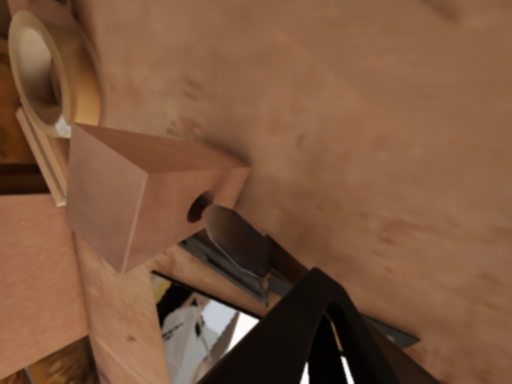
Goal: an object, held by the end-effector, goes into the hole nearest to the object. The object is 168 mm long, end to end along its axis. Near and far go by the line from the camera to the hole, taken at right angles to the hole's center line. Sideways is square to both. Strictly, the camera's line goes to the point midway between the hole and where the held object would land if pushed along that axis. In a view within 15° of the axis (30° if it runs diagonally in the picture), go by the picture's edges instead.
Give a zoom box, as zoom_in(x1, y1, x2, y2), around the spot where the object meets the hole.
zoom_in(130, 120, 320, 310)
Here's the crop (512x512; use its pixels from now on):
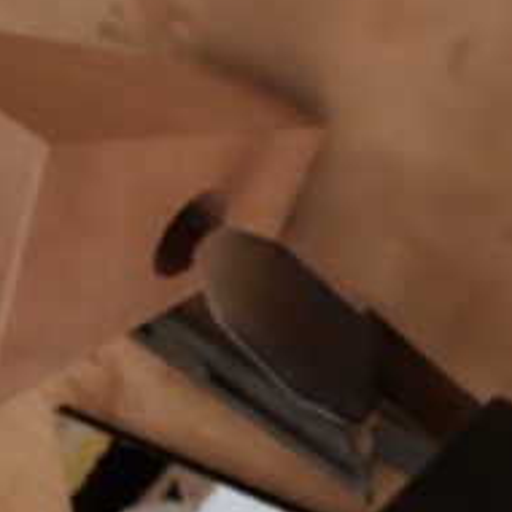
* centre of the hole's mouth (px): (194, 233)
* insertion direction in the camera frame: [-0.84, -0.49, 0.23]
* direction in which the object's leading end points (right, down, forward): [-0.76, -0.59, 0.27]
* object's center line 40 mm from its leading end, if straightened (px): (392, 365)
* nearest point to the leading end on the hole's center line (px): (207, 242)
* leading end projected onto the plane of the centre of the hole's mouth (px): (198, 234)
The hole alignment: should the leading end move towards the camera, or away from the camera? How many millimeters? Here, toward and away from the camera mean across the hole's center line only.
towards, 1.7 mm
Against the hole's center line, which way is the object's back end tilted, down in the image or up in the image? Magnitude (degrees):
down, 8°
